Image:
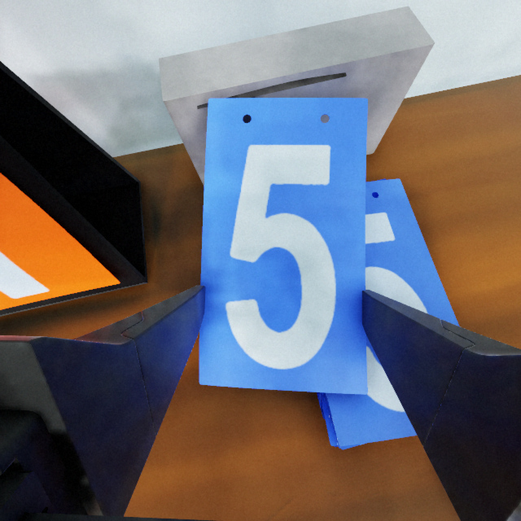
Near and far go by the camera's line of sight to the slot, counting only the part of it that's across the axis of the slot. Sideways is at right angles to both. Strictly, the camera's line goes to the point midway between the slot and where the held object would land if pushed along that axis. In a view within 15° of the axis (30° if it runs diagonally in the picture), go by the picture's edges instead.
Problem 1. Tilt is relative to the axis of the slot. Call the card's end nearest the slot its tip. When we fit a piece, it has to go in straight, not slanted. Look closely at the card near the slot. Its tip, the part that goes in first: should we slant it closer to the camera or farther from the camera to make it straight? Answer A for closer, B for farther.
B

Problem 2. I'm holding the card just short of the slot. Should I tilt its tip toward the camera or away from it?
Away from the camera.

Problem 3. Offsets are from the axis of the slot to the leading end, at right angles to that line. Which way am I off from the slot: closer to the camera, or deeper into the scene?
Closer to the camera.

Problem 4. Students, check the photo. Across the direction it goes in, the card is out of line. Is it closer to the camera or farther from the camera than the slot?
Closer

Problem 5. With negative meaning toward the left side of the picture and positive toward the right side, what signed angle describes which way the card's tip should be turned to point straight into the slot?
-18°

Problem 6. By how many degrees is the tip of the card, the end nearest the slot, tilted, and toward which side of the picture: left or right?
18° to the right

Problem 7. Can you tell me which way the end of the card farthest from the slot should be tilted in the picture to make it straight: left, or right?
Right

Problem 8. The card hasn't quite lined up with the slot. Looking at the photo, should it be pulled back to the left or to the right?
It should be pulled back to the left.

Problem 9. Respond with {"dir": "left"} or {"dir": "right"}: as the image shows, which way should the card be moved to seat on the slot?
{"dir": "left"}
